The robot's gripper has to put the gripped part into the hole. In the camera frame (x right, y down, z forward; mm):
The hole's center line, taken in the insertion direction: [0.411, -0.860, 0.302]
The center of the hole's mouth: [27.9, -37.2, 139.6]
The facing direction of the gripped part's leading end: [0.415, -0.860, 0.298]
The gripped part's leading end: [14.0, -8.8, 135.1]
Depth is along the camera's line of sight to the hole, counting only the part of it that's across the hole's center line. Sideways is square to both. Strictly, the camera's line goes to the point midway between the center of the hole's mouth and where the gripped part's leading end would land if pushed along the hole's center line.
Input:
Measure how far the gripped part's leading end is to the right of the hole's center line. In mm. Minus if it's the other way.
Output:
-0.7

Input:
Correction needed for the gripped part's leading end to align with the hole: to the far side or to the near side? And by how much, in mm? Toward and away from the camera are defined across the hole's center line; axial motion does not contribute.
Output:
Near side, 5.2 mm

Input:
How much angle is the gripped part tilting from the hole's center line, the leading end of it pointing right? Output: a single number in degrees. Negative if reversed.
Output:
0
